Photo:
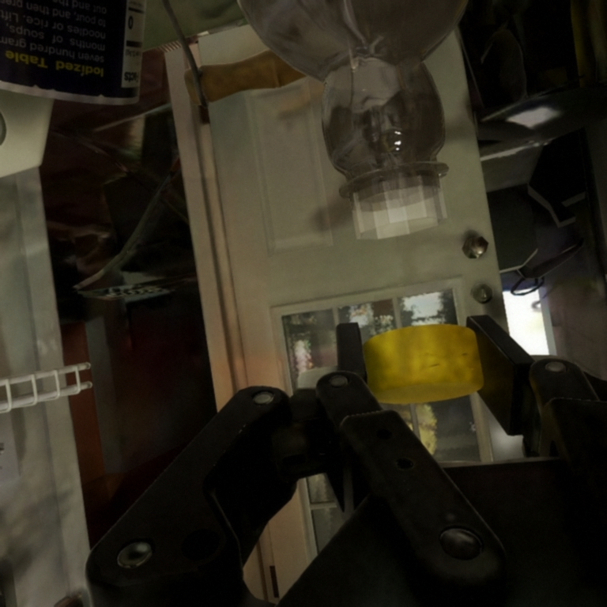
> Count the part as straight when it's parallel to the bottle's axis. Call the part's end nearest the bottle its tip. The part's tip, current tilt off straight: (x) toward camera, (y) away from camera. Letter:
y
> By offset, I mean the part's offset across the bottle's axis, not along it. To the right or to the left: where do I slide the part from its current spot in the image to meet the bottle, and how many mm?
To the right, 0.6 mm
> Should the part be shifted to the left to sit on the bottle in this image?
No
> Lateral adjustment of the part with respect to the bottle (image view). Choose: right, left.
Right
